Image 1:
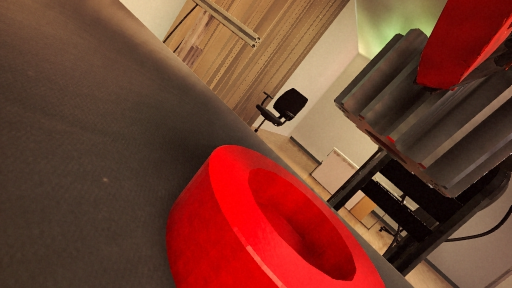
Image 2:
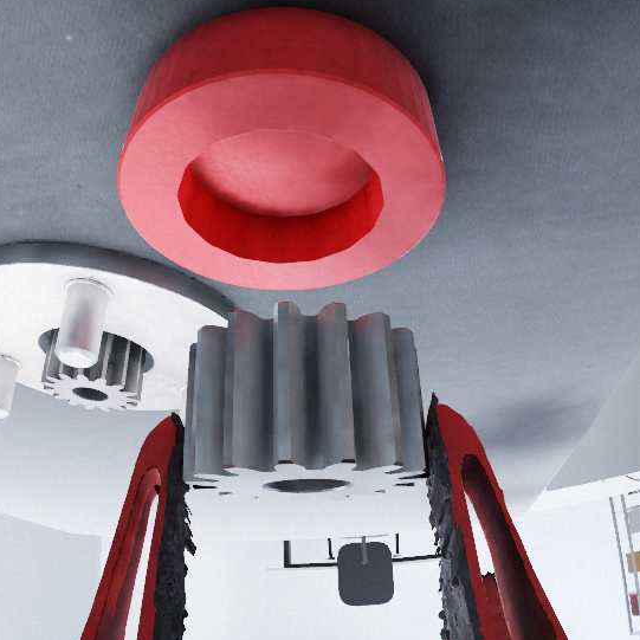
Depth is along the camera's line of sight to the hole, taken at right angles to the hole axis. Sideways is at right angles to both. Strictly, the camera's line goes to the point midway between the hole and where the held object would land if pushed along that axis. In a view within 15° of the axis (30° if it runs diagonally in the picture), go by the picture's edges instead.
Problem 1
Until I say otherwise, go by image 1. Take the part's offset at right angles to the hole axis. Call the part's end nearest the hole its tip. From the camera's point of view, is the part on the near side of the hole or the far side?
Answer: The far side.
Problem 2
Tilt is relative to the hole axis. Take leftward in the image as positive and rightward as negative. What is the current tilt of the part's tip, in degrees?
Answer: 2.2°
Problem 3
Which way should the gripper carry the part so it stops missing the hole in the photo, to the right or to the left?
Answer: It should carry it to the left.
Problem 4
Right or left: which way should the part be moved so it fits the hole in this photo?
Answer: left
